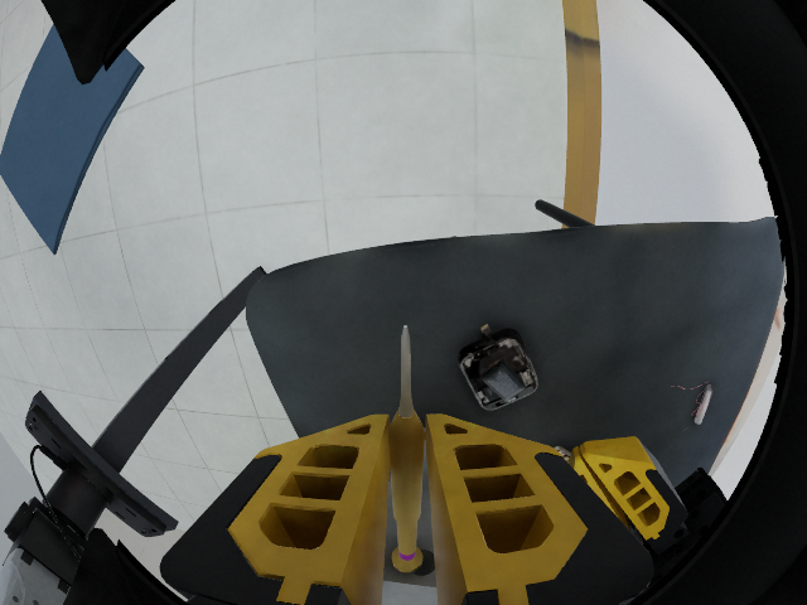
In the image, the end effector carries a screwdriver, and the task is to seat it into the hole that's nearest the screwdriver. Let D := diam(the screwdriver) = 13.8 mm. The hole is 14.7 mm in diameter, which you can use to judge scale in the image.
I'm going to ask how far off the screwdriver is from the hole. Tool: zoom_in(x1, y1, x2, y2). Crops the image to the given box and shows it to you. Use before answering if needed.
zoom_in(360, 475, 490, 605)
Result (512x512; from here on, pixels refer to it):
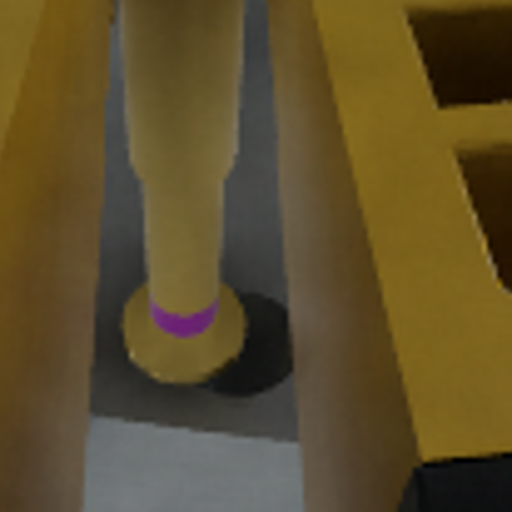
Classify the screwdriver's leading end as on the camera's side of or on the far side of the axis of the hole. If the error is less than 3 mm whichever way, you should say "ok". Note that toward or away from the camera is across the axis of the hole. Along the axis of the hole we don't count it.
ok
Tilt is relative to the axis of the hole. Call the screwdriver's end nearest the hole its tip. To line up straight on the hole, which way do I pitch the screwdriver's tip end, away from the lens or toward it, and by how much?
Toward the lens, 3°
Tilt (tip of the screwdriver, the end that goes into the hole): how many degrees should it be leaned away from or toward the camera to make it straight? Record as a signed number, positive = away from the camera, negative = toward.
-3°
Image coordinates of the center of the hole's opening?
(238, 342)
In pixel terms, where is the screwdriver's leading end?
(184, 334)
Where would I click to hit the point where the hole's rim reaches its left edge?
(175, 341)
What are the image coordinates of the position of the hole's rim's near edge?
(237, 397)
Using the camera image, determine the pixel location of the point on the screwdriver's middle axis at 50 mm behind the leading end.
(182, 145)
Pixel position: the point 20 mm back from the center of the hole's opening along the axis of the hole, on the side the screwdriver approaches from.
(243, 273)
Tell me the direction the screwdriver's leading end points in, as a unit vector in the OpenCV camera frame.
[0.01, 0.88, 0.47]
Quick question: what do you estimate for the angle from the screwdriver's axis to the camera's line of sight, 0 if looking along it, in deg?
21°
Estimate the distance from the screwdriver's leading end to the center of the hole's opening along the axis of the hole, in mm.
4 mm
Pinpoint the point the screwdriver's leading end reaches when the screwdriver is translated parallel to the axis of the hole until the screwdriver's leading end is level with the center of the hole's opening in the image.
(184, 345)
